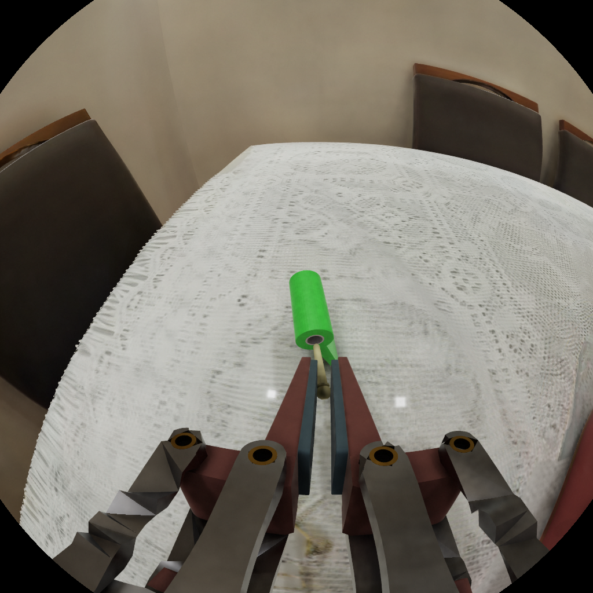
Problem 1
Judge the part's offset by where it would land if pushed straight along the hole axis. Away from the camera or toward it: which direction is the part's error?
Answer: Away from the camera.
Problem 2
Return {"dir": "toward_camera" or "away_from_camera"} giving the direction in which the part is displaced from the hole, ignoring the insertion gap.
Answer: {"dir": "away_from_camera"}
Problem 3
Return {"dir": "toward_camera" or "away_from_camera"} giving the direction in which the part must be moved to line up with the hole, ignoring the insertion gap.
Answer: {"dir": "toward_camera"}
